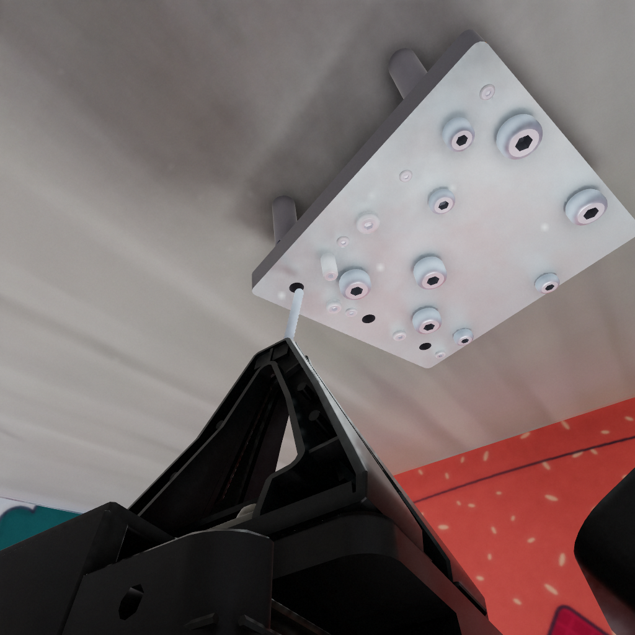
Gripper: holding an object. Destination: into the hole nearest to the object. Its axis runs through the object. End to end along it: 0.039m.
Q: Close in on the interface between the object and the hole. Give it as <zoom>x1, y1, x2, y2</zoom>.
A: <zoom>220, 220, 360, 360</zoom>
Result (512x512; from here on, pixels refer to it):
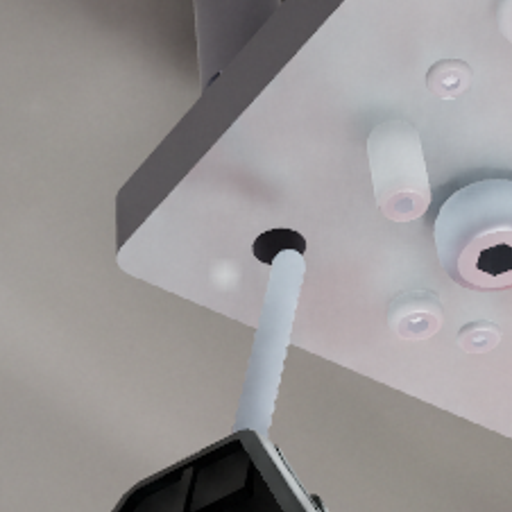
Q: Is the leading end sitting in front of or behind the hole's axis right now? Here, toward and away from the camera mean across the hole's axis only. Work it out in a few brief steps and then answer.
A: Leading end at x=290, y=260, hole at x=279, y=247
Gap along the axis ≈ 8.3 mm
Pushed straight in, it lands at x=283, y=204
Its miss has a component of 41.8 px toward the viewer
Scale that way ≈ 6.47 px/mm
Offset = 41.8 / 6.47 = 6.5 mm
So: in front
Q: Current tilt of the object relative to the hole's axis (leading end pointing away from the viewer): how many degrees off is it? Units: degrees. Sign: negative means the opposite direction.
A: 9
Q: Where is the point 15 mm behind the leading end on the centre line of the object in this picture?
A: x=267, y=356
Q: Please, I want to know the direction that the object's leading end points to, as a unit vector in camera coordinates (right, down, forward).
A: [0.12, -0.67, 0.74]
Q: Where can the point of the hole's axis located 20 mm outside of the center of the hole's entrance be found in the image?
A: x=295, y=388
